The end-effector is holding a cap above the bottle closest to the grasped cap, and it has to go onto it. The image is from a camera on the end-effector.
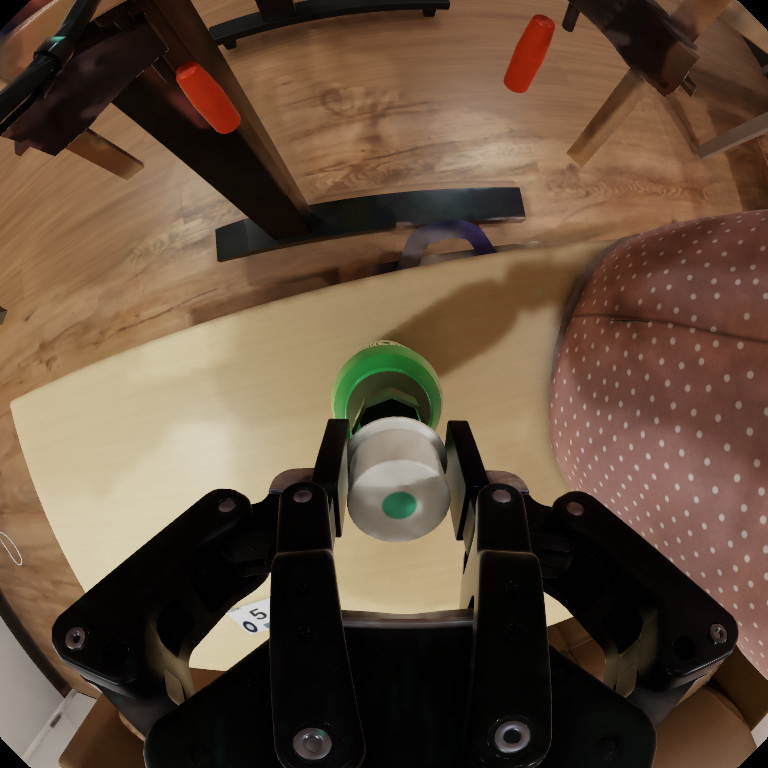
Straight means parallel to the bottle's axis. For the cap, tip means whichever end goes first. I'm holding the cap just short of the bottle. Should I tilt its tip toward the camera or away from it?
Away from the camera.
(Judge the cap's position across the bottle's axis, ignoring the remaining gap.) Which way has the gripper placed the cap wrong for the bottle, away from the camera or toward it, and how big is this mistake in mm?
Away from the camera, 6.9 mm.
